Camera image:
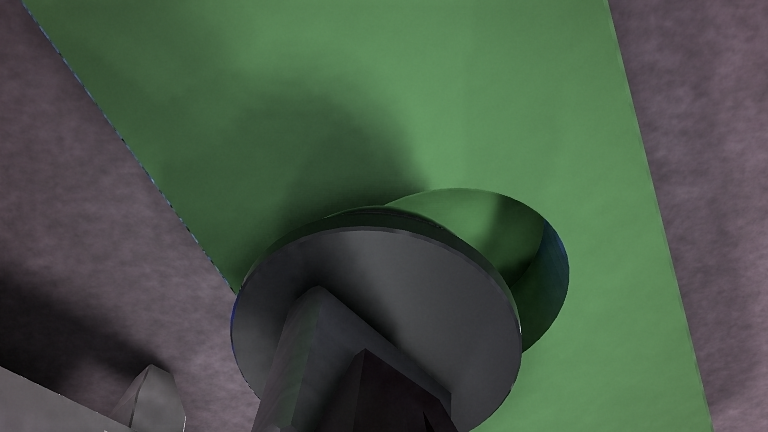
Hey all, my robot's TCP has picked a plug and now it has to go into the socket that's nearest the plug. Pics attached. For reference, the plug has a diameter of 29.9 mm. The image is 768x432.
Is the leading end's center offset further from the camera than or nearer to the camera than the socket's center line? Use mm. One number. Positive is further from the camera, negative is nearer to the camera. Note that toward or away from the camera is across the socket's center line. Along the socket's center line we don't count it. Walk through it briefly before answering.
Leading end at [384, 282], socket at [444, 294]
Gap along the axis ≈ 4.3 mm
Pushed straight in, it lands at [380, 259]
Its miss has a component of 45.6 px nearer to the camera
Scale that way ≈ 6.21 px/mm
Offset = 45.6 / 6.21 = 7.3 mm
=> -7.3
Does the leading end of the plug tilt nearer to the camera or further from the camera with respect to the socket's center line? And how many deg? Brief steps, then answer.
Leading end at [384, 282]
10 mm back along its center line: [375, 339]
If it were straight, that would be at [392, 344]
The difference has a component of 6.6 px nearer to the camera
At about 6.88 px/mm, that's 6.6 / 6.88 = 1.0 mm
Its back end leans asin(1.0 / 10) = 6° that way, so its leading end points further from the camera
=> Further, 6°
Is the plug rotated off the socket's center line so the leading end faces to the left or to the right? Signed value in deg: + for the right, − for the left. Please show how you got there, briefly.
Leading end at [384, 282]
10 mm back along its center line: [375, 339]
If it were straight, that would be at [392, 344]
The difference has a component of 15.3 px to the left
At about 9.53 px/mm, that's 15.3 / 9.53 = 1.6 mm
Its back end leans asin(1.6 / 10) = 9° that way, so its leading end points to the right
=> 9
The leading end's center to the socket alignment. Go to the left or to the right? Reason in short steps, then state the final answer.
Leading end at [384, 282], socket at [444, 294]
Gap along the axis ≈ 4.3 mm
Pushed straight in, it lands at [380, 259]
Its miss has a component of 55.7 px to the left
Scale that way ≈ 8.12 px/mm
Offset = 55.7 / 8.12 = 6.9 mm
=> Right
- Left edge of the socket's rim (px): [319, 317]
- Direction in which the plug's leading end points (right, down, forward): [0.09, -0.52, 0.85]
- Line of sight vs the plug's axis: 37°
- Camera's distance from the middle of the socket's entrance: 9.6 cm
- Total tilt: 11°
